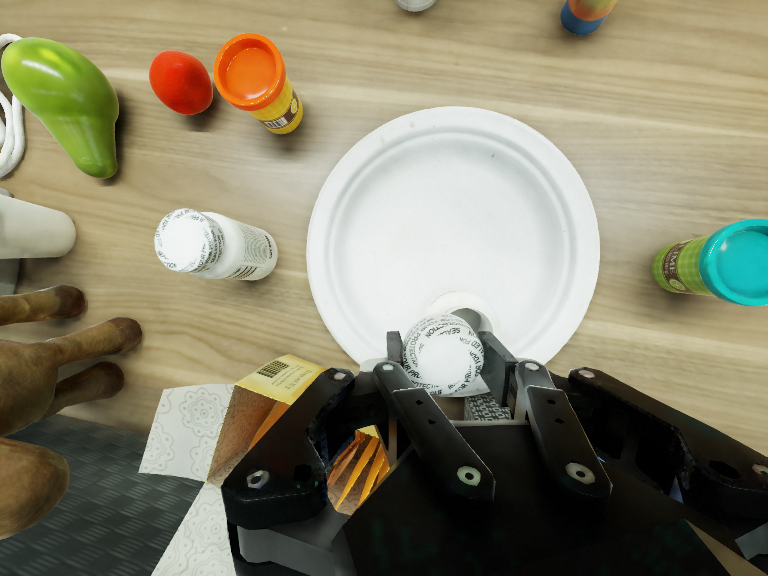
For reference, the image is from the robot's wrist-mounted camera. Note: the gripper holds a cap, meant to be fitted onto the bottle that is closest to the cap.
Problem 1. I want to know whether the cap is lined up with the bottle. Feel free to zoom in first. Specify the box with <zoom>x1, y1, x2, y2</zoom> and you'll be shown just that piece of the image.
<zoom>320, 220, 500, 400</zoom>
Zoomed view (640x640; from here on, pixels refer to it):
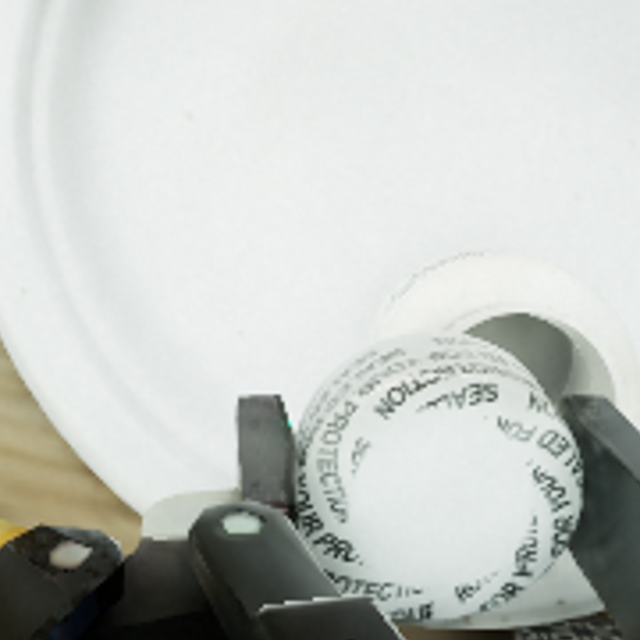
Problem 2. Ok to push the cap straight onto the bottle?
Not yet. Tilt the cap's tail end 7° to the left and 18° toward the top of the picture, pivoting on its leading end. Move the cap 15.4 mm to the right and 5.2 mm toward the top of the picture. Then guide it straight on.
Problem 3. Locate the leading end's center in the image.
(423, 444)
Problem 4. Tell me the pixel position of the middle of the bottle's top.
(521, 404)
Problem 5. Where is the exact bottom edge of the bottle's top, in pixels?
(521, 507)
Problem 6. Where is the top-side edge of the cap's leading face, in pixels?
(431, 327)
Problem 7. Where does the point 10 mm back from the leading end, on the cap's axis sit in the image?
(435, 478)
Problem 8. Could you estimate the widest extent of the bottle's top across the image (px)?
209
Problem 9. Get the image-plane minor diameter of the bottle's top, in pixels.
201
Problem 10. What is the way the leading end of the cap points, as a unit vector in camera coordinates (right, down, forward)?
[0.00, -0.32, 0.95]
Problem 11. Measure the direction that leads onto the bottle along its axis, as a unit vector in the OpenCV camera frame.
[0.12, -0.01, 0.99]
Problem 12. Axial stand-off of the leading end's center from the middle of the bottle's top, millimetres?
Can't tell exactly when looking along the axis: about 0 to 10 mm. A look from the side would settle it.
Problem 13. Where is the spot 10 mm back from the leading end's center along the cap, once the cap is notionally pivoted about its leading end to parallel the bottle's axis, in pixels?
(427, 457)
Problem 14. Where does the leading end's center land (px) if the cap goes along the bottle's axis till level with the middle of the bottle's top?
(421, 436)
